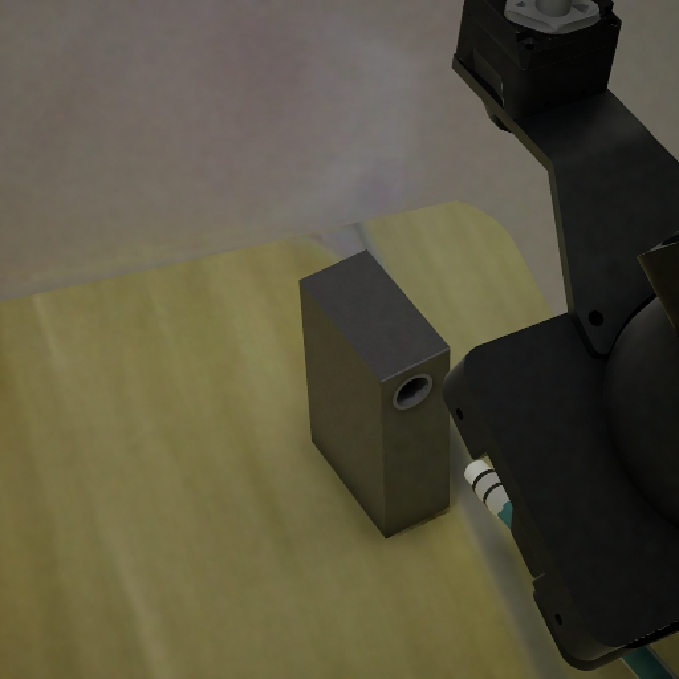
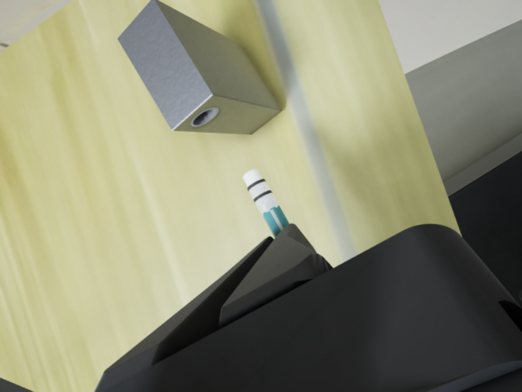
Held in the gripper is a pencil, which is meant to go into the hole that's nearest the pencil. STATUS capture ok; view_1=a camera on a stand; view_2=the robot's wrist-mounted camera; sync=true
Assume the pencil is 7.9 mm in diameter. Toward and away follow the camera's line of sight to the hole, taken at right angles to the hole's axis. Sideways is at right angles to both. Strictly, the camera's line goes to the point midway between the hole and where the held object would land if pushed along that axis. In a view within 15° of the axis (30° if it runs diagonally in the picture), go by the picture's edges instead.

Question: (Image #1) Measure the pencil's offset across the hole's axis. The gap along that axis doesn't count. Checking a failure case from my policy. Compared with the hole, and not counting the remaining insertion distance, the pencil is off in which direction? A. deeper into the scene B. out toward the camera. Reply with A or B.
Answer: A

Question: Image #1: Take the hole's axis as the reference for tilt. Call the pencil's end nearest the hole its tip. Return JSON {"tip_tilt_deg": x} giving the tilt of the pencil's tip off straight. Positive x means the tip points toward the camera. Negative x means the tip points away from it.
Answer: {"tip_tilt_deg": -4.6}
